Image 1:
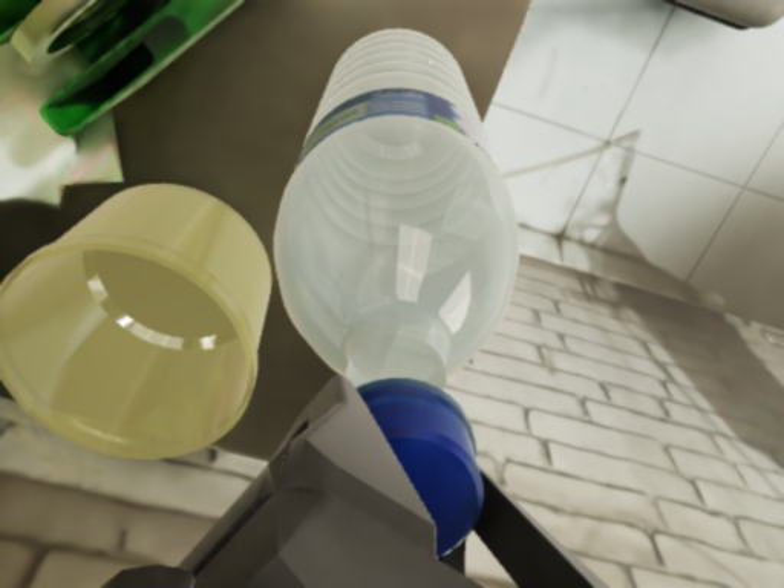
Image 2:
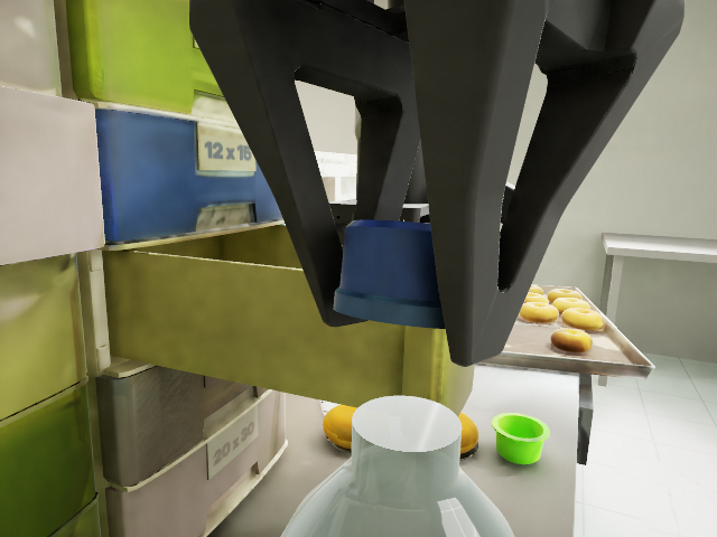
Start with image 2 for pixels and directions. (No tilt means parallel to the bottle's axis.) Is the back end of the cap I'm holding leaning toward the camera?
No.

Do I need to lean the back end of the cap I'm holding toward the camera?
Yes.

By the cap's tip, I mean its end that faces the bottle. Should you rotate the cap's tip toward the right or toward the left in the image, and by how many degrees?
Toward the right, 3°

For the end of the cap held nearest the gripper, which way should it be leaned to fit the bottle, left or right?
left
